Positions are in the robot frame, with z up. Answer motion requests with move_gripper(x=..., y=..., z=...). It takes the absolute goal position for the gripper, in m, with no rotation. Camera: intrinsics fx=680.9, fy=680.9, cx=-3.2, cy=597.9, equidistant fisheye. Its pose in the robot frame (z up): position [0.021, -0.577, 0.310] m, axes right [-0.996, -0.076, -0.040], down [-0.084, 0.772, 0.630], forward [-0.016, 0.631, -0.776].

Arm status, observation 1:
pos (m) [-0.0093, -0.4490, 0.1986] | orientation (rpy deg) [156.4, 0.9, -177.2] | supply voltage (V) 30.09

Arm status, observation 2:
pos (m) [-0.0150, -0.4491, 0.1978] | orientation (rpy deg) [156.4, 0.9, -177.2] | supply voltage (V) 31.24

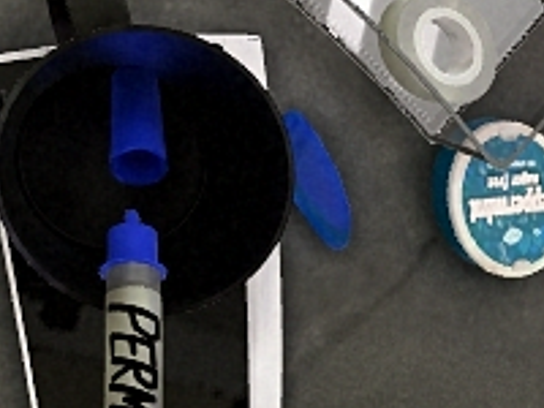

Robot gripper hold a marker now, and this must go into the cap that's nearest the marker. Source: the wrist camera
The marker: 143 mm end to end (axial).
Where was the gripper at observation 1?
[-0.0093, -0.4490, 0.1986]

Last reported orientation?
[156.4, 0.9, -177.2]

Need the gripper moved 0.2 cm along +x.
move_gripper(x=-0.0130, y=-0.4491, z=0.1978)

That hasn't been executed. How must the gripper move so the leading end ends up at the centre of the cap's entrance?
move_gripper(x=-0.0196, y=-0.4612, z=0.1706)
